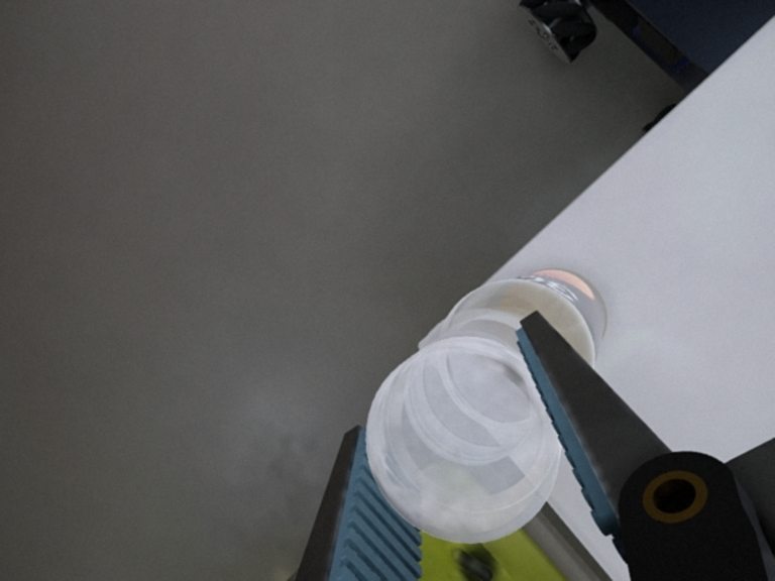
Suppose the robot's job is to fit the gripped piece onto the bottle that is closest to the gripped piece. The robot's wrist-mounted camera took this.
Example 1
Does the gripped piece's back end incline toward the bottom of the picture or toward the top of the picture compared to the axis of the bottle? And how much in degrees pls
Up, 7°
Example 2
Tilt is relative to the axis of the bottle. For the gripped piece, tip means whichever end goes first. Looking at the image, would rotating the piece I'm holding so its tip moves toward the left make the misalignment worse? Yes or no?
Yes
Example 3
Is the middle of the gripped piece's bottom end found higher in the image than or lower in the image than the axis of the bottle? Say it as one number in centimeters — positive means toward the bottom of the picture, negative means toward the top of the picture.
0.4
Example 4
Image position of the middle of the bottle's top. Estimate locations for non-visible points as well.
(467, 398)
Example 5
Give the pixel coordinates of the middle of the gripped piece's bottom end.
(469, 424)
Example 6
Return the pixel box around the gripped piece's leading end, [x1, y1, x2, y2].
[385, 336, 562, 514]
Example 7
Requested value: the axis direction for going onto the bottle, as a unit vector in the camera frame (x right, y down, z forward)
[0.42, -0.08, 0.90]
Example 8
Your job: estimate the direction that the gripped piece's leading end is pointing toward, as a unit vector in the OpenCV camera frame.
[0.29, 0.04, 0.96]
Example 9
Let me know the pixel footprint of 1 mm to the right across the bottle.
3.9
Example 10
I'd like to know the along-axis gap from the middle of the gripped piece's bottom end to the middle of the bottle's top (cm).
0.6 cm
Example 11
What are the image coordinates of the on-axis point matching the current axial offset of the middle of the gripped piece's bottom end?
(460, 404)
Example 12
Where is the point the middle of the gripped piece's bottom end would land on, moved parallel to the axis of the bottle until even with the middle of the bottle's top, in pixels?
(475, 417)
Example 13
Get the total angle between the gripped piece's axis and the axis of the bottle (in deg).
11°
